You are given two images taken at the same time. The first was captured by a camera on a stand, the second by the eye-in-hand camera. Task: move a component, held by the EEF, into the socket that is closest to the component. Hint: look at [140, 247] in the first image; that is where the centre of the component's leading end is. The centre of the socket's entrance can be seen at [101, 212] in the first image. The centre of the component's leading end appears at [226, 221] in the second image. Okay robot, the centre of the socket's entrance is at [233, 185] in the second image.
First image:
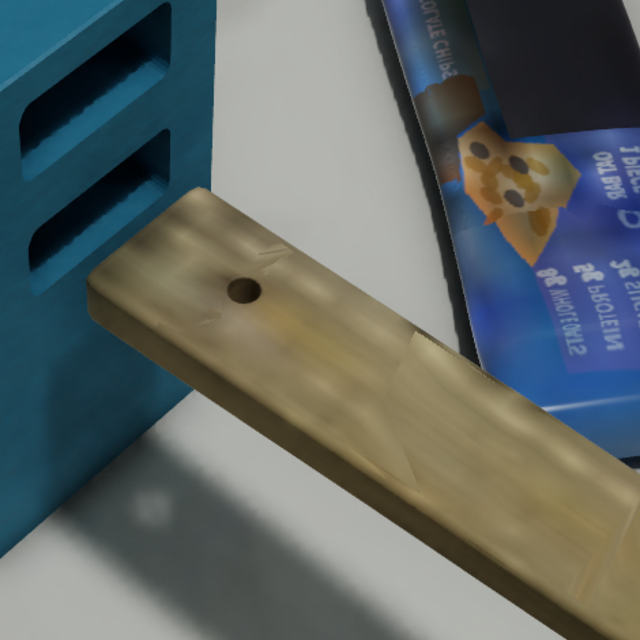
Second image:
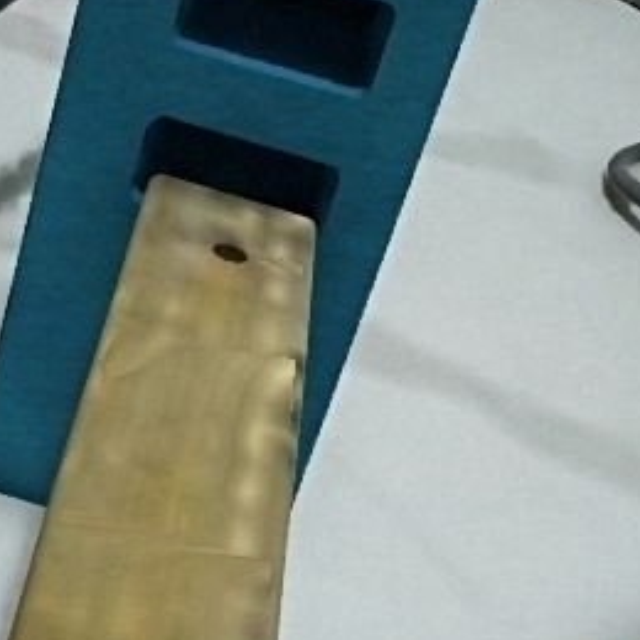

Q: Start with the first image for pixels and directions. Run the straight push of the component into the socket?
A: Not yet. Shift the component 2 mm to the near side. Then guide it straight in.
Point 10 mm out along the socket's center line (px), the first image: [151, 249]
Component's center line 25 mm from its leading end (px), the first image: [271, 340]
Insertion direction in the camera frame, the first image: [-0.72, -0.55, 0.42]
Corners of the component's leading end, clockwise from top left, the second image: [154, 167], [317, 216], [297, 273], [137, 226]
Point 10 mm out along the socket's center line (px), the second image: [225, 215]
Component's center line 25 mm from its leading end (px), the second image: [207, 306]
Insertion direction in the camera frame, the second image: [0.14, -0.42, 0.90]
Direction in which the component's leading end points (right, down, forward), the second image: [0.12, -0.40, 0.91]
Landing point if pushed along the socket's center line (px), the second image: [232, 198]
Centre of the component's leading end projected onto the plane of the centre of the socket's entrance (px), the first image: [103, 220]

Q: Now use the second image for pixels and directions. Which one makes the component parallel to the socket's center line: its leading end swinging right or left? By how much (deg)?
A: 1° right
